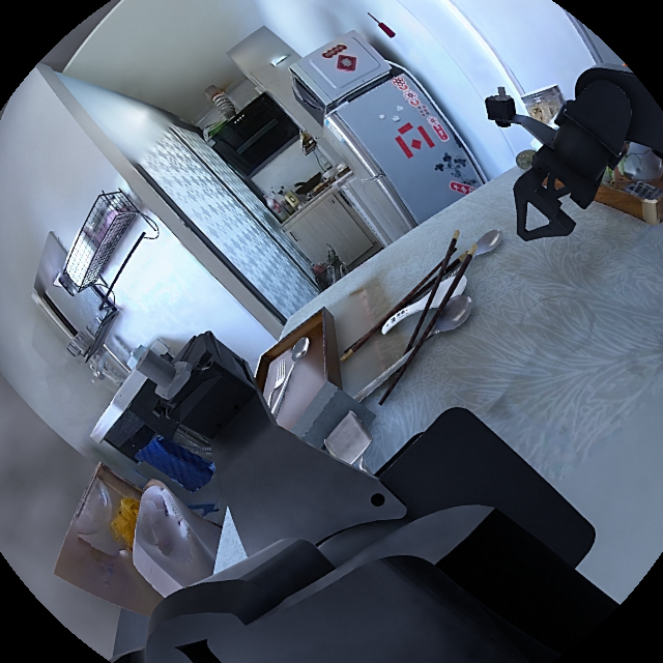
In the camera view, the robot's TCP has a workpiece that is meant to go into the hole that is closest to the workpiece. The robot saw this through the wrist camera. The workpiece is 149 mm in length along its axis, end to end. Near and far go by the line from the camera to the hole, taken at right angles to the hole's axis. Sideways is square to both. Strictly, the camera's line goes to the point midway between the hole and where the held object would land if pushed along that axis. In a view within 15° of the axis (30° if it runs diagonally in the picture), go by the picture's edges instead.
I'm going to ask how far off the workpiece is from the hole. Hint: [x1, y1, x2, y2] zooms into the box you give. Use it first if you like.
[300, 360, 440, 500]
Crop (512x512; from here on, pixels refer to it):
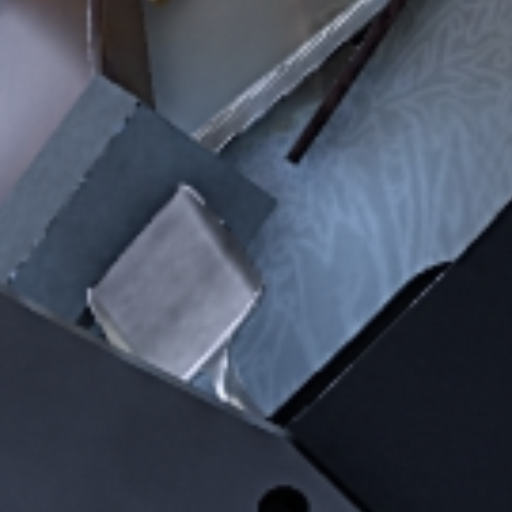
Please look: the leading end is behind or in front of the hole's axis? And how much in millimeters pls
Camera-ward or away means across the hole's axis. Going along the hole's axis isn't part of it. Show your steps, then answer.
Leading end at (135, 238), hole at (112, 285)
Gap along the axis ≈ 5.6 mm
Pushed straight in, it lands at (125, 230)
Its miss has a component of 29.4 px toward the viewer
Scale that way ≈ 3.04 px/mm
Offset = 29.4 / 3.04 = 9.7 mm
Answer: in front, 9.7 mm
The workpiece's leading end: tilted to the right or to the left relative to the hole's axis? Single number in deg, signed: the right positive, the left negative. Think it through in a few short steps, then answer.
Leading end at (135, 238)
50 mm back along its center line: (218, 353)
If it were straight, that would be at (248, 333)
The difference has a component of 34.7 px to the left
At about 4.77 px/mm, that's 34.7 / 4.77 = 7.3 mm
Its back end leans asin(7.3 / 50) = 8° that way, so its leading end points to the right
Answer: 8
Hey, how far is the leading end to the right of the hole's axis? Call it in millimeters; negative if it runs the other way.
12.6
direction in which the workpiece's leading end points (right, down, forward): [-0.33, -0.19, 0.93]
